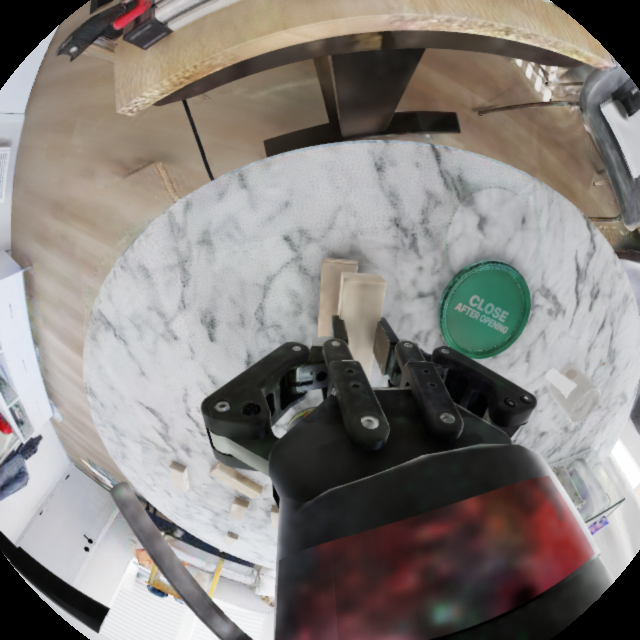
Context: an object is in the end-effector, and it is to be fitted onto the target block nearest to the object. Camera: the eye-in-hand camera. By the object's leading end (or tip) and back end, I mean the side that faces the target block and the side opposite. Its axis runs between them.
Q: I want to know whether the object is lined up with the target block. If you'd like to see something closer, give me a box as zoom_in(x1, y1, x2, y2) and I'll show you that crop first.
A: zoom_in(260, 220, 460, 420)
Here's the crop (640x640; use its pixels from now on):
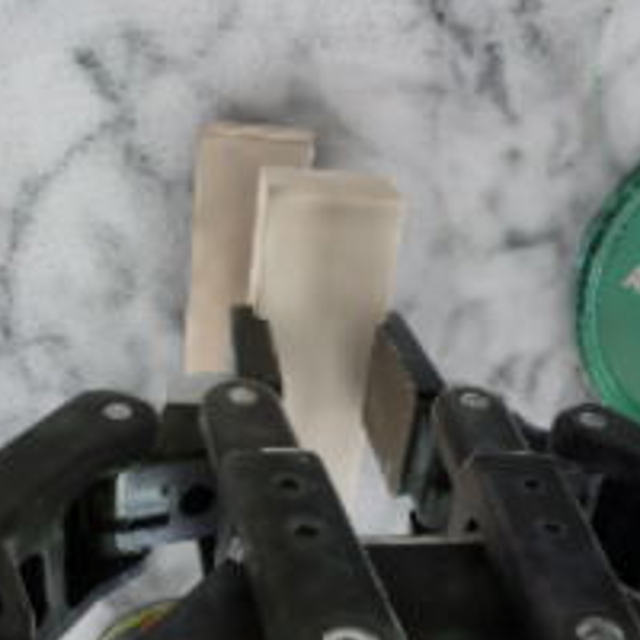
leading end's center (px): [303, 344]
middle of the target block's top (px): [242, 300]
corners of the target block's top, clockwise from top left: [195, 130], [315, 141], [281, 446], [178, 436]
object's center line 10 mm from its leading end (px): [310, 367]
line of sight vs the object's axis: 29°
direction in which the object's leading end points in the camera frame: [-0.02, -0.44, 0.90]
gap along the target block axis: 18.6 mm
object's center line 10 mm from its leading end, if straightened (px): [303, 366]
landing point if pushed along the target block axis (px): [302, 309]
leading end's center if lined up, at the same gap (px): [237, 334]

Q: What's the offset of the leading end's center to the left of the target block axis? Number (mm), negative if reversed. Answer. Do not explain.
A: -13.9

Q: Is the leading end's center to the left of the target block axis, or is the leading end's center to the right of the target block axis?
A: right

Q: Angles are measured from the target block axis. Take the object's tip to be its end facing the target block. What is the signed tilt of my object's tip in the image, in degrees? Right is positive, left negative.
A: -7°

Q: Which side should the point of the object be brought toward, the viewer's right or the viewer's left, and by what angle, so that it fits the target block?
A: The viewer's right, 7°

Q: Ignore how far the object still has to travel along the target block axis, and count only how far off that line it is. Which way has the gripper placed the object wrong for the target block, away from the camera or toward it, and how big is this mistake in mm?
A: Away from the camera, 1.3 mm.
